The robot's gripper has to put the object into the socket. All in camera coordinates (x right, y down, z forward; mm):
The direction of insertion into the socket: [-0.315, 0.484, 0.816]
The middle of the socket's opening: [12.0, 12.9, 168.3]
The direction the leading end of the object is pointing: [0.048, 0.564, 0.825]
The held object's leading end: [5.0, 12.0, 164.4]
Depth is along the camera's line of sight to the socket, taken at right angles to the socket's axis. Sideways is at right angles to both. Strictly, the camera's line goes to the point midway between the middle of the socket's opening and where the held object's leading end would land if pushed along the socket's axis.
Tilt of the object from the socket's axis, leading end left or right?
Right

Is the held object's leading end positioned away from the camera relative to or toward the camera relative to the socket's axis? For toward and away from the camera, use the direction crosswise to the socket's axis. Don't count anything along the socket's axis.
Toward

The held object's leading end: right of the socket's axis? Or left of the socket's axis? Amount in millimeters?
5.6 mm left
